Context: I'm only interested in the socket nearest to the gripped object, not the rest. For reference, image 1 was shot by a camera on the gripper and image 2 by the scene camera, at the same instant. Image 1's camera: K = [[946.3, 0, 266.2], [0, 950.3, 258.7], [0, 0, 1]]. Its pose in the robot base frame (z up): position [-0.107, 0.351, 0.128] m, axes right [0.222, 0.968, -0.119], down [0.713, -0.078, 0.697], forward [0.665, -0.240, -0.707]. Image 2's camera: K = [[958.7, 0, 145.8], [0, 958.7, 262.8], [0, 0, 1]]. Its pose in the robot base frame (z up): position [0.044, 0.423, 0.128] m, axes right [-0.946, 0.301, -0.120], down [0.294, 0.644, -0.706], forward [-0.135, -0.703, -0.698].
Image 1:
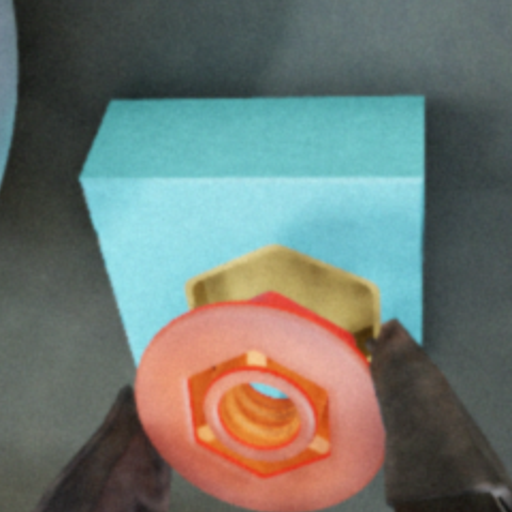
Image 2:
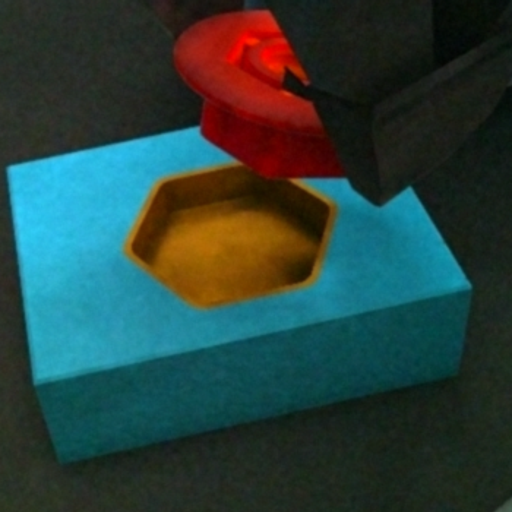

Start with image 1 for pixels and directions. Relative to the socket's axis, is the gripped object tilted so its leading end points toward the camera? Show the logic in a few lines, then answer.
Leading end at (277, 366)
10 mm back along its center line: (262, 408)
If it were straight, that would be at (269, 420)
The difference has a component of 9.5 px toward the camera
At about 4.19 px/mm, that's 9.5 / 4.19 = 2.3 mm
Its tail end leans asin(2.3 / 10) = 13° that way, so its leading end points away from the camera
Answer: no
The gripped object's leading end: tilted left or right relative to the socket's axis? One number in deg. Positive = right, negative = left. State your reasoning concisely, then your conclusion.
Leading end at (277, 366)
10 mm back along its center line: (262, 408)
If it were straight, that would be at (269, 420)
The difference has a component of 8.9 px left
At about 7.03 px/mm, that's 8.9 / 7.03 = 1.3 mm
Its tail end leans asin(1.3 / 10) = 7° that way, so its leading end points right
Answer: 7
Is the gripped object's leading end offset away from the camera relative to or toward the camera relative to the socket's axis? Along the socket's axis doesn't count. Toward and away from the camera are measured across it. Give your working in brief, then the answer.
Image 1: leading end at (277, 366), socket at (284, 321)
Image 2: leading end at (287, 136), socket at (230, 227)
Let g be the gap along the axis, d the offset away from image 1's camera, and s the offset to the right in image 1
s ≈ -0.1 mm
In image 1 it looks 6.8 mm out along the axis: 0.75 g + 0.66 d = 6.8
In image 2 it looks 9.4 mm across the axis (right is positive): -1.0 d + 0.01 s = 9.4
Solving: g = 17.3 mm, d = -9.4 mm
Answer: toward
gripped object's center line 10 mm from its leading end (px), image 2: (300, 75)
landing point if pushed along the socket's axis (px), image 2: (288, 222)
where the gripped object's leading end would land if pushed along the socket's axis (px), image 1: (289, 283)
